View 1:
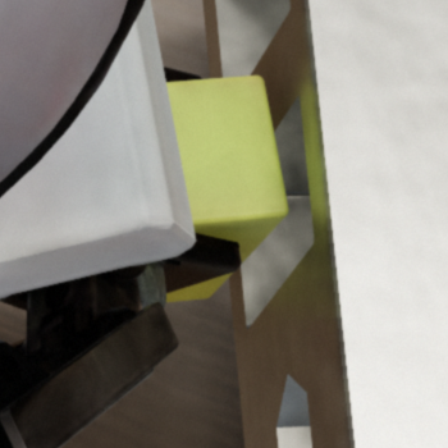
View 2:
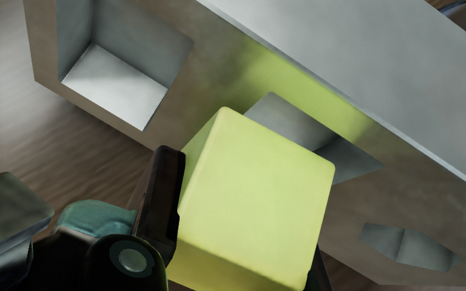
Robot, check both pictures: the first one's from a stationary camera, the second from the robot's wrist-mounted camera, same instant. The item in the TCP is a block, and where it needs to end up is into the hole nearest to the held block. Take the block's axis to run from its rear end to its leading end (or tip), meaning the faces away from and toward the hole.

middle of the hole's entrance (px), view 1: [272, 216]
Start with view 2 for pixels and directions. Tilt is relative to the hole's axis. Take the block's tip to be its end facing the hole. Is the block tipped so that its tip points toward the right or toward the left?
Its tip points toward the left.
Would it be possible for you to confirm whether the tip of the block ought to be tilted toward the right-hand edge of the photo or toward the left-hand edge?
It ought to be tilted toward the right-hand edge.
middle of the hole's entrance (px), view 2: [269, 163]
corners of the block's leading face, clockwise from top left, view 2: [223, 102], [338, 163], [235, 210], [156, 173]
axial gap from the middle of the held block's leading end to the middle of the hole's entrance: 5.3 mm
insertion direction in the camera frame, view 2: [0.42, -0.81, 0.41]
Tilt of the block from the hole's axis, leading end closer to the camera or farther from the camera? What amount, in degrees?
farther, 1.3°
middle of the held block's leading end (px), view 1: [237, 190]
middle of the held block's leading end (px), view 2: [230, 169]
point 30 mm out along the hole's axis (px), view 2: [222, 264]
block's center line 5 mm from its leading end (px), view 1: [214, 192]
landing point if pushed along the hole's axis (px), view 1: [262, 189]
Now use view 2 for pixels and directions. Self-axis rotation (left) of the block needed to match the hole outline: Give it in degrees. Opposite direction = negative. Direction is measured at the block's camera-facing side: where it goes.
1.1
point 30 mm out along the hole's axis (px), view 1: [127, 219]
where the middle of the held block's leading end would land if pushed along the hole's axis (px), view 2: [238, 153]
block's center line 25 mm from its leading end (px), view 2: [198, 255]
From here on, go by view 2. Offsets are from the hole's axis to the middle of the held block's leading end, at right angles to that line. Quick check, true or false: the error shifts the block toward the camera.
False
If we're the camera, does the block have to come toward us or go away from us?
toward us
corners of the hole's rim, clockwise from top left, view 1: [299, 93], [314, 242], [246, 331], [233, 193]
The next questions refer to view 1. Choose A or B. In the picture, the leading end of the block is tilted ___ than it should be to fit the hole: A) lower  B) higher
B
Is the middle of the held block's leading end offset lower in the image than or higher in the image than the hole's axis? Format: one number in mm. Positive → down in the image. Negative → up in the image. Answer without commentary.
-5.6
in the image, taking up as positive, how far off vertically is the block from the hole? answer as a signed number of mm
+5.6 mm
